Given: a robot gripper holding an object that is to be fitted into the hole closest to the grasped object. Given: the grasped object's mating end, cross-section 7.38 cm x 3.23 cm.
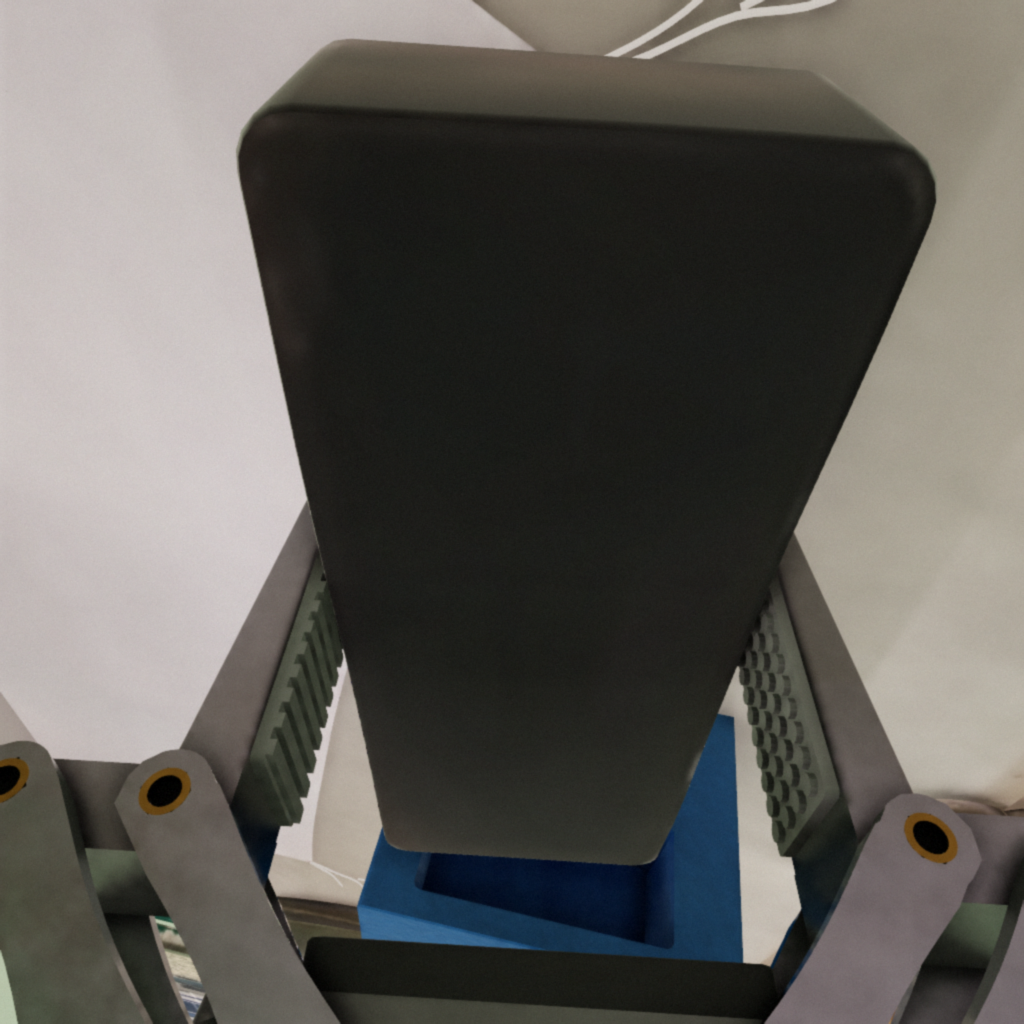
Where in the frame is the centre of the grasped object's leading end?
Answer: (522, 803)

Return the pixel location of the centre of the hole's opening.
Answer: (550, 856)

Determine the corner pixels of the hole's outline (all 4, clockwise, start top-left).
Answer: (443, 773), (676, 827), (674, 950), (412, 887)

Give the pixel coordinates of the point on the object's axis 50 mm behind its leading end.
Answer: (531, 710)

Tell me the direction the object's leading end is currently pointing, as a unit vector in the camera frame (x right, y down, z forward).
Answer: [-0.03, 0.73, 0.69]

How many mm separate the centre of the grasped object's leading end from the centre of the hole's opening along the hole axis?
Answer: 24.7 mm

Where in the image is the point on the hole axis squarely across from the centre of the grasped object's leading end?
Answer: (562, 823)

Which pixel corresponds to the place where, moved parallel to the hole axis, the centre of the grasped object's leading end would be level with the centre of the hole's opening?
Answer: (513, 837)

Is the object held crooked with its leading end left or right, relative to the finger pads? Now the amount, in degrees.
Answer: 0°

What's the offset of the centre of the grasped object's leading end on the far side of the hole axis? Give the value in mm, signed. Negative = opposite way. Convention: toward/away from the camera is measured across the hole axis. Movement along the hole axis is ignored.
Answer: 1.2

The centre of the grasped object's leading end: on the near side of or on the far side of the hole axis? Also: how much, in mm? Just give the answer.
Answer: far side, 1.2 mm

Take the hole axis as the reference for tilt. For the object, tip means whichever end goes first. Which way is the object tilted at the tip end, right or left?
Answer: Right

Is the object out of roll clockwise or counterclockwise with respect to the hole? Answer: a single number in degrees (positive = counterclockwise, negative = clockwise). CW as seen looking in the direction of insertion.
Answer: 8
